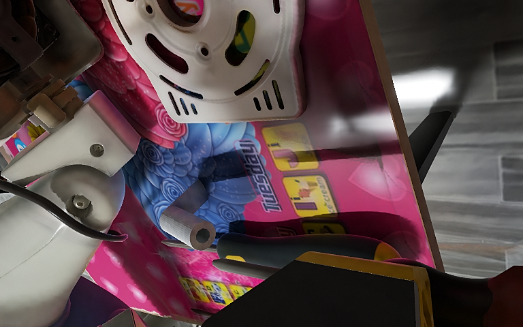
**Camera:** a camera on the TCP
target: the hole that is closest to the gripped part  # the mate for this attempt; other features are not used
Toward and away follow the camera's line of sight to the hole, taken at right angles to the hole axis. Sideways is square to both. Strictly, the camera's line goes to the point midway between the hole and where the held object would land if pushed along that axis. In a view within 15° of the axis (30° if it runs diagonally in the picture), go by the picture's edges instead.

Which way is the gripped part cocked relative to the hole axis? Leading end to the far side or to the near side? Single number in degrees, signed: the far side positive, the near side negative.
-6.7
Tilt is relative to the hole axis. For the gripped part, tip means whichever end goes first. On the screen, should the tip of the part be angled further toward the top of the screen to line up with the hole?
Yes
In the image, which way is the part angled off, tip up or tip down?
Tip down
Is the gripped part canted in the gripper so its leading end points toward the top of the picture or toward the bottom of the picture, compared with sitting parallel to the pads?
up
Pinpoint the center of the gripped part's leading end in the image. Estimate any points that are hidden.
(214, 262)
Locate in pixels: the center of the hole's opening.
(203, 235)
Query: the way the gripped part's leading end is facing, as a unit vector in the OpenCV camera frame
[-0.77, 0.01, 0.63]
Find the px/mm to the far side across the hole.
1.5
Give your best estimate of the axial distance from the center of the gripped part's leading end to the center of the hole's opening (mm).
18.7
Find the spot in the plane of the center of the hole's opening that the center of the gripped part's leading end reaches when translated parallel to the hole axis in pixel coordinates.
(196, 251)
